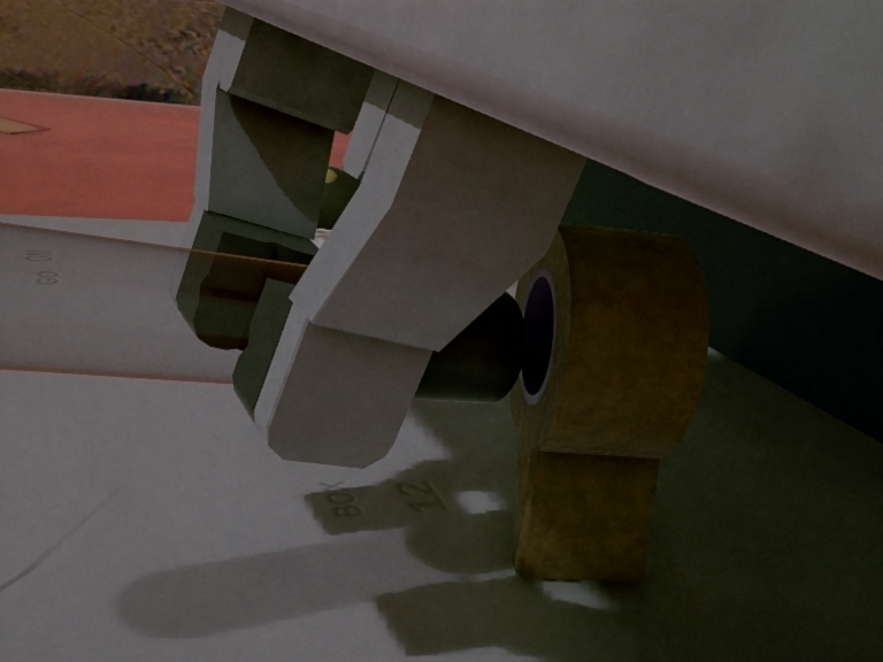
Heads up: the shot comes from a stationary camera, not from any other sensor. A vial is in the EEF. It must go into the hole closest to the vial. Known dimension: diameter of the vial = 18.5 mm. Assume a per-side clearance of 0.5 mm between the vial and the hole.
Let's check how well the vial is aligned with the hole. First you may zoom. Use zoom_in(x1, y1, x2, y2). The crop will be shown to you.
zoom_in(100, 100, 640, 640)
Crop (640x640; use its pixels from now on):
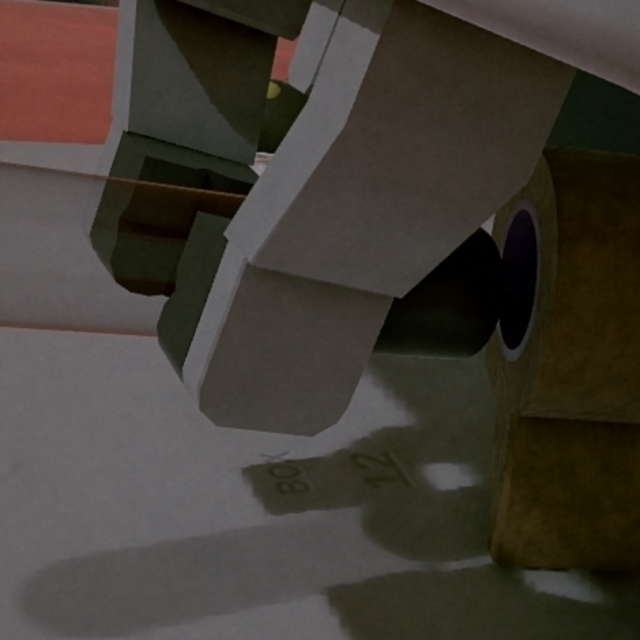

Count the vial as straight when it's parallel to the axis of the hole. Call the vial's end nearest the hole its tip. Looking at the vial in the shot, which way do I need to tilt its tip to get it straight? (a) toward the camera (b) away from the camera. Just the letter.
a

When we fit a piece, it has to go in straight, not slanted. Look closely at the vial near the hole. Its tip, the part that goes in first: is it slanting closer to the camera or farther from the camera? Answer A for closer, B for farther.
B

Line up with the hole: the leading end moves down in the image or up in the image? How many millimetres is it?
2.2 mm up

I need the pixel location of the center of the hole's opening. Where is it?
(516, 279)

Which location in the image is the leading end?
(462, 291)

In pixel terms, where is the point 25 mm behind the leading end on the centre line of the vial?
(299, 274)

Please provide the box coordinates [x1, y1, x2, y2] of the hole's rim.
[498, 209, 537, 350]

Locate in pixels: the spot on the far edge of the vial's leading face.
(424, 287)

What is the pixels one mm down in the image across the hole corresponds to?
7.3

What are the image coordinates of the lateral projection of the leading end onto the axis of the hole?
(462, 274)

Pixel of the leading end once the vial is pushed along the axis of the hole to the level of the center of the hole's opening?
(516, 295)

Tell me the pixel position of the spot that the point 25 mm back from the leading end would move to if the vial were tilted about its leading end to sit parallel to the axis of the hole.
(278, 275)
